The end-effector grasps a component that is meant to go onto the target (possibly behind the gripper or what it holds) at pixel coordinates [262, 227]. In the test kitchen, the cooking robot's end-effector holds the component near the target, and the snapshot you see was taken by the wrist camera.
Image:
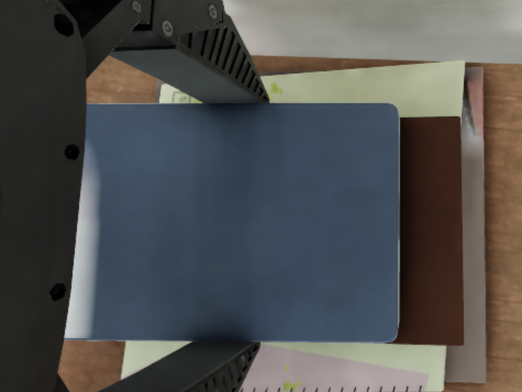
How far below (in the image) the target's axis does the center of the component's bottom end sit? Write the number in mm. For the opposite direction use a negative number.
-5.0
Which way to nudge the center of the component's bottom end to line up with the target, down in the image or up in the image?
down
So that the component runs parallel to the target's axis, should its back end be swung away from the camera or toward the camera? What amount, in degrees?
4° away
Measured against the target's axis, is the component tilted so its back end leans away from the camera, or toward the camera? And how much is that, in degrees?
4° toward
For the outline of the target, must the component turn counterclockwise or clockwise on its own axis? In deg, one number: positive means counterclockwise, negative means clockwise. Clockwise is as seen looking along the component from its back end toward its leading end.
0
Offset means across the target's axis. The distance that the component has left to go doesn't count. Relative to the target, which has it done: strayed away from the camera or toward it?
away
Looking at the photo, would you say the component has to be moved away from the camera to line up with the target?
No
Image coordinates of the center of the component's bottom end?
(240, 218)
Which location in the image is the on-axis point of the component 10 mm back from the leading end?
(230, 218)
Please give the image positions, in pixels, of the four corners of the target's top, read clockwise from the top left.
(87, 122), (461, 114), (465, 347), (69, 336)
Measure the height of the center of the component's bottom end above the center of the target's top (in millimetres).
9.3
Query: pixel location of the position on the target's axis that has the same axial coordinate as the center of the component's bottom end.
(253, 228)
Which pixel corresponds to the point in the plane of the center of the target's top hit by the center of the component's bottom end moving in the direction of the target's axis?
(249, 217)
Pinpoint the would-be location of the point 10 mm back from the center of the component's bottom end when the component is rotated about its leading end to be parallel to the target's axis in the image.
(228, 218)
